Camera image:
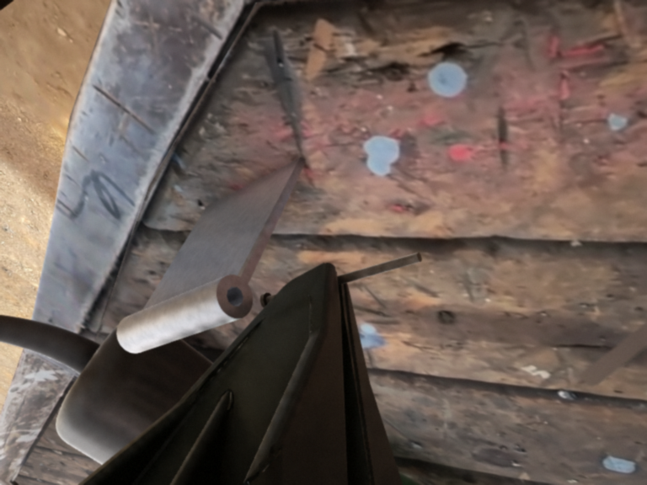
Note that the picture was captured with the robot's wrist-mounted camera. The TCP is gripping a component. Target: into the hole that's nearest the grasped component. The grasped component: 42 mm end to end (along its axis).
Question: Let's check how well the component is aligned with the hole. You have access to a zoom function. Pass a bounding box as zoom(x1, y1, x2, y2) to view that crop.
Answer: zoom(180, 220, 360, 400)
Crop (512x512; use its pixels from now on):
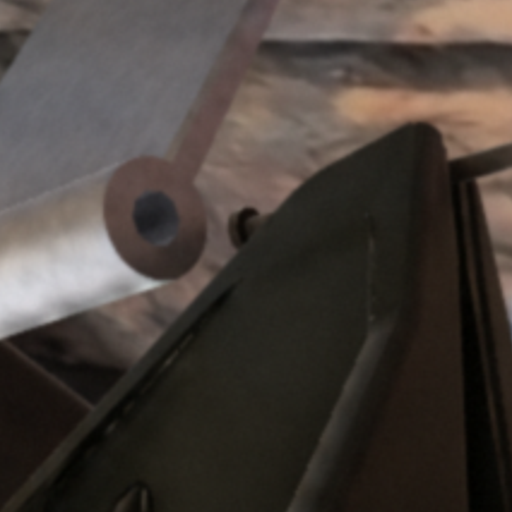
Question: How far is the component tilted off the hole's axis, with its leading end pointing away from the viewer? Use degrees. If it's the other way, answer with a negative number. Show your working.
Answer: If it were straight, the component would be seen about 41° from end-on
It's seen about 52° from end-on
Its tail end leans 52 - 41 = 11° away from the viewer, so its leading end points toward the viewer
So: -11
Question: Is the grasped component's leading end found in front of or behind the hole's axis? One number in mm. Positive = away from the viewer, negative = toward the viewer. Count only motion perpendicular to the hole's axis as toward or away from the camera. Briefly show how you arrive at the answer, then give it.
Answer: Leading end at (242, 232), hole at (156, 217)
Gap along the axis ≈ 4.0 mm
Pushed straight in, it lands at (213, 242)
Its miss has a component of 45.2 px away from the viewer
Scale that way ≈ 9.25 px/mm
Offset = 45.2 / 9.25 = 4.9 mm
So: 4.9
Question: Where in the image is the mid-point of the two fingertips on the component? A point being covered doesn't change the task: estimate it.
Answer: (310, 229)
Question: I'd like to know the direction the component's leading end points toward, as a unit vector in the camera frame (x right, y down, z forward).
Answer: [-0.80, 0.26, 0.53]
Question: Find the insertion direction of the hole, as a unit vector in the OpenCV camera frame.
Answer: [-0.68, 0.28, 0.68]
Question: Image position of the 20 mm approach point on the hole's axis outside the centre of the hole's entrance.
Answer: (313, 159)
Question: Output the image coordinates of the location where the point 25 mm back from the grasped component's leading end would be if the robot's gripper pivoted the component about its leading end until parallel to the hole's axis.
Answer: (452, 159)
